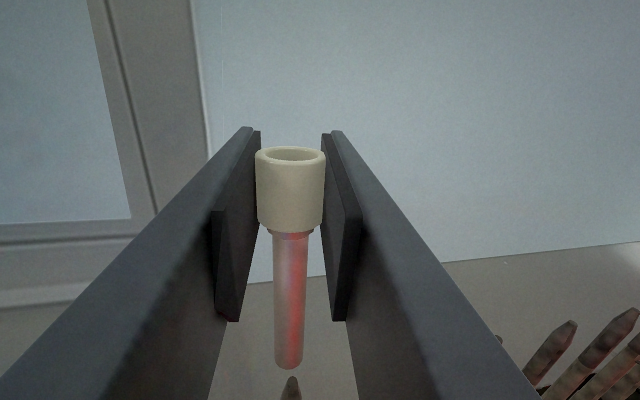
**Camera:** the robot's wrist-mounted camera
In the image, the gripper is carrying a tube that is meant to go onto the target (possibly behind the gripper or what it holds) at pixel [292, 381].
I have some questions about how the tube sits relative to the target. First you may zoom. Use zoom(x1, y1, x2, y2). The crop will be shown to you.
zoom(230, 280, 350, 400)
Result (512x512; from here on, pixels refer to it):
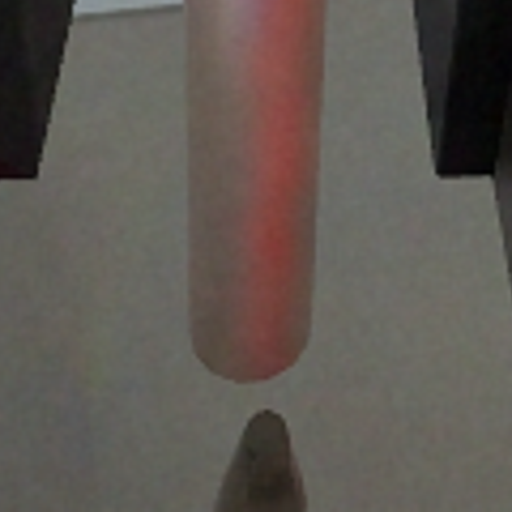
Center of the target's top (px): (266, 432)
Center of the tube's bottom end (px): (251, 323)
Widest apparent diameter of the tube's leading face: 124 px
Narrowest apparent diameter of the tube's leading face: 111 px
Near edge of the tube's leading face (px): (246, 383)
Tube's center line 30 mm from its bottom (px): (254, 89)
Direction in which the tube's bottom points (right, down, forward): [-0.06, 0.92, 0.39]
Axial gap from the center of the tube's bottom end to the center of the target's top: 1.7 mm
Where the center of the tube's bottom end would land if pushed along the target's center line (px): (250, 334)
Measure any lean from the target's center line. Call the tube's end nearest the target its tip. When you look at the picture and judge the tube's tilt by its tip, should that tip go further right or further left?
The tip should go further left.
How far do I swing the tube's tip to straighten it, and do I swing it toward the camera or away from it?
5°, away from the camera
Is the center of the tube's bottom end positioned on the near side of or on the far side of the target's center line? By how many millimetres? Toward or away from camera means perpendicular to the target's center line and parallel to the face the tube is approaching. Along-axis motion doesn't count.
Far side, 9.1 mm
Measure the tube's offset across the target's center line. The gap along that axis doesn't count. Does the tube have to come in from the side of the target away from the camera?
Yes
